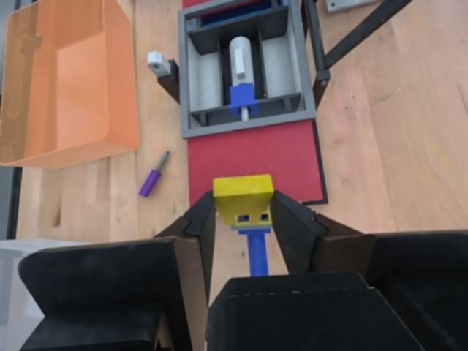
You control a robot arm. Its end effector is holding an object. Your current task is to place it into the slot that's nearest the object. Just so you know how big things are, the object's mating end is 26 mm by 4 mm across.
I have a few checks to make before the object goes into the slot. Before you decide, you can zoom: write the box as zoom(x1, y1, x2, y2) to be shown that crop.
zoom(160, 170, 330, 340)
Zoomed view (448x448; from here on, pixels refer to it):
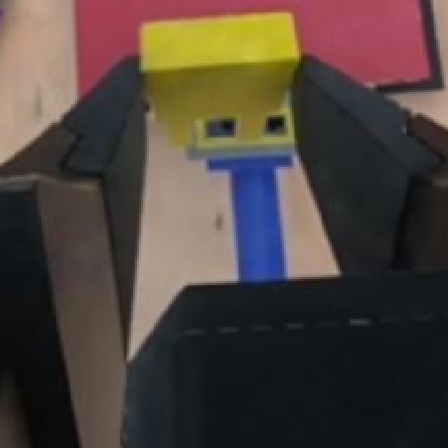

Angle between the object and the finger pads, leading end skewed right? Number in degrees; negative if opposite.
1

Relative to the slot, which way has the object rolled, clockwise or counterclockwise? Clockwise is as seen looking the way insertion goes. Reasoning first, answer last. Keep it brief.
Across its leading end, its midline runs from (171, 145) to (255, 137)
Matched to the slot, that would run from (171, 142) to (256, 140)
So it's rolled about 3° counterclockwise
=> counterclockwise

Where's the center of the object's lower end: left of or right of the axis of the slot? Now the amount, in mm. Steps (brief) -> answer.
Leading end at (213, 141), slot at (244, 127)
Gap along the axis ≈ 28.7 mm
Pushed straight in, it lands at (228, 134)
Its miss has a component of 16.1 px left
Scale that way ≈ 2.9 px/mm
Offset = 16.1 / 2.9 = 5.6 mm
=> 5.6 mm left

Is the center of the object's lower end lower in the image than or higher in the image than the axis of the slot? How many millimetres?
2.4 mm lower

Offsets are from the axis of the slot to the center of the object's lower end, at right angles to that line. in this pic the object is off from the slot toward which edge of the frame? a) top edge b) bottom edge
b

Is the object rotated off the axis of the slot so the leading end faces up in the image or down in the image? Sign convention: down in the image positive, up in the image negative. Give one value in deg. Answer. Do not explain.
23

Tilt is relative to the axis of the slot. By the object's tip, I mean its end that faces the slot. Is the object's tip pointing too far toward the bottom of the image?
Yes
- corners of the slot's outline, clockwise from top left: (203, 120), (285, 114), (287, 134), (204, 139)
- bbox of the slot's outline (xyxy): [203, 114, 287, 139]
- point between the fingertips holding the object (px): (216, 77)
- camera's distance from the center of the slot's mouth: 18.3 cm
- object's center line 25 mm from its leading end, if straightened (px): (196, 150)
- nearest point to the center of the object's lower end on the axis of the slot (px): (232, 133)
